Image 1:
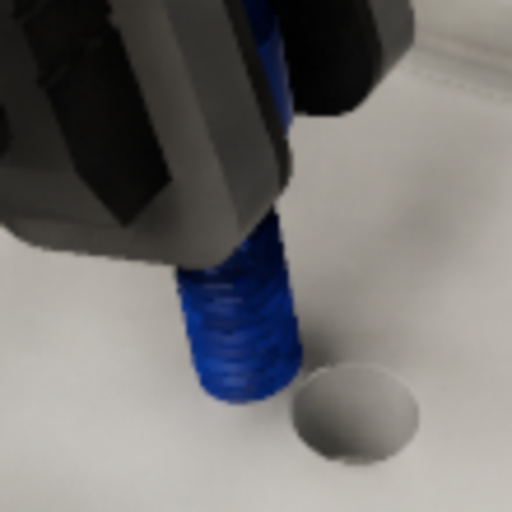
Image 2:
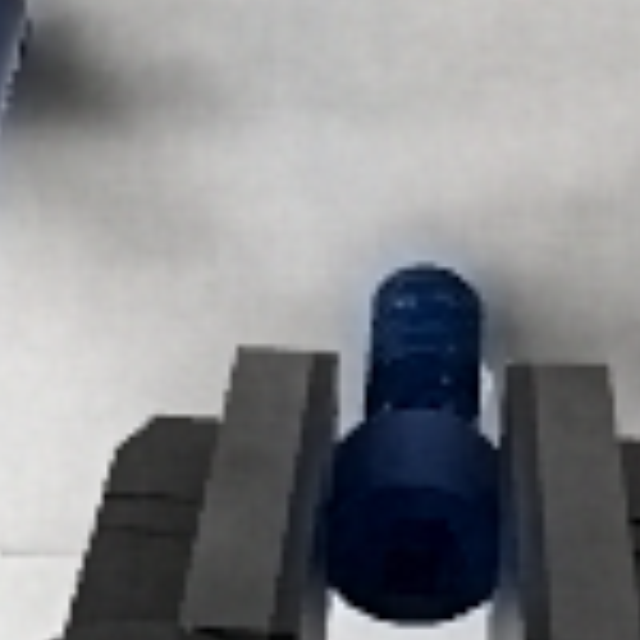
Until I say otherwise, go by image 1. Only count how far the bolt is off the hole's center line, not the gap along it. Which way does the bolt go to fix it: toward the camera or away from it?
Toward the camera, 3.9 mm.
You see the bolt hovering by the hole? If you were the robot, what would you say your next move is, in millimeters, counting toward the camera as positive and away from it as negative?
+3.9 mm
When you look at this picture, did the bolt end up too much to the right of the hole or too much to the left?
left
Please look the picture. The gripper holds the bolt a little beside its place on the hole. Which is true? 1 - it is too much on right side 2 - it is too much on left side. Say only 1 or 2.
2
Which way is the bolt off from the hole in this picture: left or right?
left
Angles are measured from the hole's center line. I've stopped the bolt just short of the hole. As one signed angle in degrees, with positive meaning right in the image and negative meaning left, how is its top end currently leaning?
-6°
